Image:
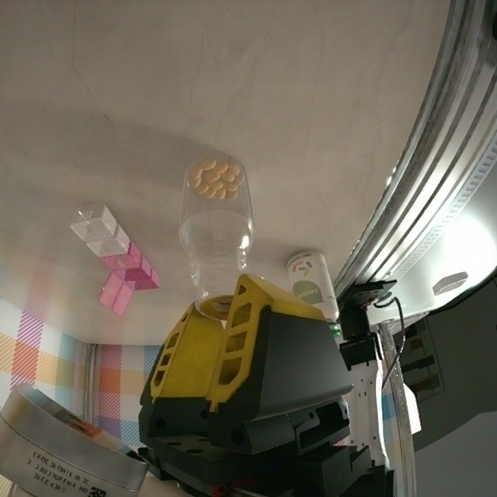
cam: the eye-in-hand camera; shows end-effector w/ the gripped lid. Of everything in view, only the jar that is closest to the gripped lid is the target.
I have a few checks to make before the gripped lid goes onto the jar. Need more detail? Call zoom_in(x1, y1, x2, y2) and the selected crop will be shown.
zoom_in(170, 210, 340, 380)
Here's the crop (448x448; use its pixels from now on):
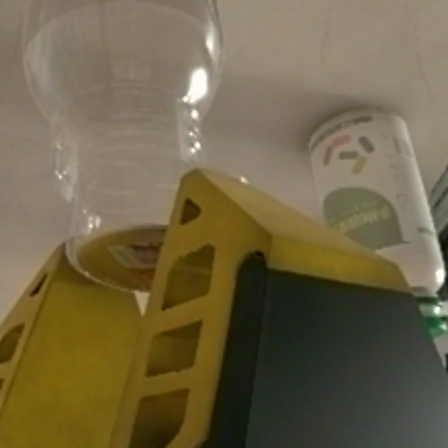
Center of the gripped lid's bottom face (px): (165, 199)
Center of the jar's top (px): (127, 182)
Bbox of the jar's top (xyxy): [51, 144, 203, 214]
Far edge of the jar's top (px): (131, 214)
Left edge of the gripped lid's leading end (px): (74, 194)
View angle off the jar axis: 63°
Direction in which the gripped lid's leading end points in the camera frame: [0.03, -0.80, 0.59]
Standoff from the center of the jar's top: 6.1 mm
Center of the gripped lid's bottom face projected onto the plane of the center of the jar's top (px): (163, 174)
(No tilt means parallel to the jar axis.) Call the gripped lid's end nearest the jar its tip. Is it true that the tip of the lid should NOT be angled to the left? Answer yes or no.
no
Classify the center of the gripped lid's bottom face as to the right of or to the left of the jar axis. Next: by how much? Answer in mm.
Right, 7.8 mm
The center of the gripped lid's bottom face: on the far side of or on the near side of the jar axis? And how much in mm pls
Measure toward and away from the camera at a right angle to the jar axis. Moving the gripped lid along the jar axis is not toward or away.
Near side, 3.0 mm
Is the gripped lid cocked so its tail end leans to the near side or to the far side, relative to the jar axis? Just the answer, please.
Near side
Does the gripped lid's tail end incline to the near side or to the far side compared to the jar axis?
Near side
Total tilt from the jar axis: 8°
